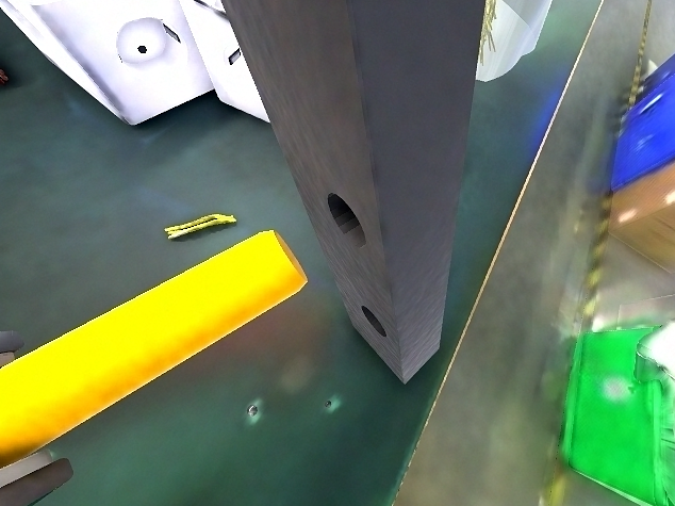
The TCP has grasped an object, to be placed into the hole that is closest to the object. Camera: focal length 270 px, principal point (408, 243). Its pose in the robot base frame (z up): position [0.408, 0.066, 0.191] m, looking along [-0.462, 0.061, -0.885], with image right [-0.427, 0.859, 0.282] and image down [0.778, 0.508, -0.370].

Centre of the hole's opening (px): (346, 221)
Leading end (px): (291, 256)
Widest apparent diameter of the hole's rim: 64 px
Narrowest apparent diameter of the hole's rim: 20 px
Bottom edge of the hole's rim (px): (363, 248)
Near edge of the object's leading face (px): (287, 258)
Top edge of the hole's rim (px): (328, 194)
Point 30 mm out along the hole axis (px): (242, 283)
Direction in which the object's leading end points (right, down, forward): [0.82, -0.51, 0.27]
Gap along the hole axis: 18 mm
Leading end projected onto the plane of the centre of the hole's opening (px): (349, 221)
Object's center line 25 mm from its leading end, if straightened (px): (181, 321)
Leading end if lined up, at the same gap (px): (289, 255)
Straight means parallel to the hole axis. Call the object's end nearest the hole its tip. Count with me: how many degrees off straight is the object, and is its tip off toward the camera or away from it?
12 degrees, toward the camera.
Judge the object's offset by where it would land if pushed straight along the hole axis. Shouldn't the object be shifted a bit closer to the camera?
No
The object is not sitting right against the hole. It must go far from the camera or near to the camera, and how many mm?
Far from the camera, by 2 mm.
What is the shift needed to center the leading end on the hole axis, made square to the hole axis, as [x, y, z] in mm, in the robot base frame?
[-0.4, -1.0, -2.1]
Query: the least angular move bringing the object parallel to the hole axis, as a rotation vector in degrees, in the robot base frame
[-4, -10, 5]
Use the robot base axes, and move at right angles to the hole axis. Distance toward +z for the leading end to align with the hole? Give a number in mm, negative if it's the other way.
-2
